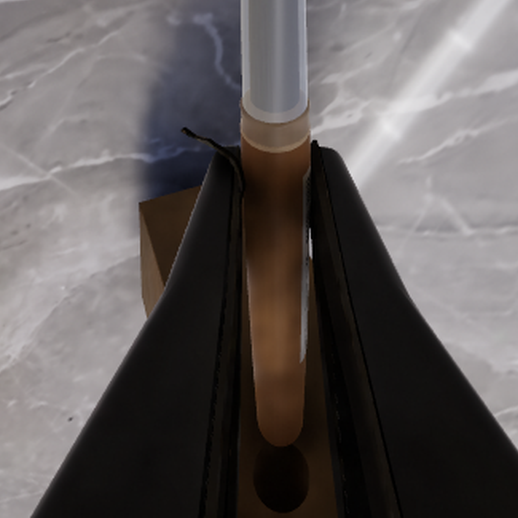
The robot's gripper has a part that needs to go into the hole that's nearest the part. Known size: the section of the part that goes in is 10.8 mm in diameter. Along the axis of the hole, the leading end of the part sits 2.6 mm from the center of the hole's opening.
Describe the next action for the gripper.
Swing the part's back end 11° further from the camera, pivoting on its leading end. Shift the part 0.7 cm nearer to the camera. Then push it straight in.
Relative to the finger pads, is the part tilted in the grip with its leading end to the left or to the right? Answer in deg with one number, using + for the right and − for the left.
0
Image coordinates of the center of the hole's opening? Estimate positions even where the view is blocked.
(281, 474)
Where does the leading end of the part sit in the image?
(280, 421)
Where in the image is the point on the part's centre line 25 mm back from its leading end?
(278, 338)
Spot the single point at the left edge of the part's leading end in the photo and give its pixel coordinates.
(258, 420)
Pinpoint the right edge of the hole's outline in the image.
(310, 477)
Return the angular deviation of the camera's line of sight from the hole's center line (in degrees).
35°
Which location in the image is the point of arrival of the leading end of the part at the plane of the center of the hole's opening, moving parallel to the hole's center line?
(280, 432)
